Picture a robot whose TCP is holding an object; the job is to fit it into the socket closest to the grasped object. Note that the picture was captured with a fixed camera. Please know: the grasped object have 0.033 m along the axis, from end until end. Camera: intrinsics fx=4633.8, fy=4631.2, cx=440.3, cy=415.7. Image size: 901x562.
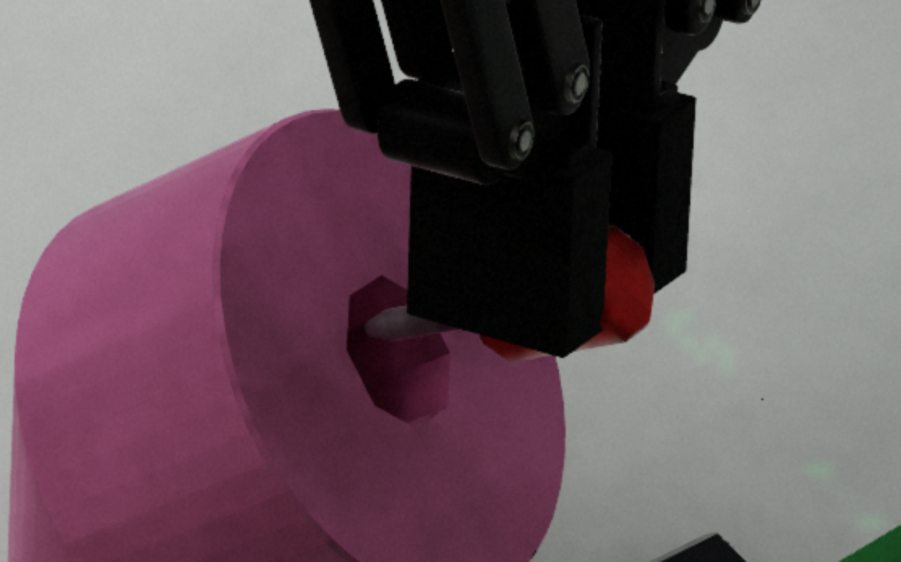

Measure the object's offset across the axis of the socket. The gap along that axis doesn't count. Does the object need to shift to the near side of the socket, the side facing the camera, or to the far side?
far

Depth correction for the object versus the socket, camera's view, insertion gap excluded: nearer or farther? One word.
farther

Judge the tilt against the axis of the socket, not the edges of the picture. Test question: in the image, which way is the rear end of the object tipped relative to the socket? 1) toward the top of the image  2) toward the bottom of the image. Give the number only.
2

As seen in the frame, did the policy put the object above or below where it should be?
Above

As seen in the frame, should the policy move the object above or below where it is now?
Below

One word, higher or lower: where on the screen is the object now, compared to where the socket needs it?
higher
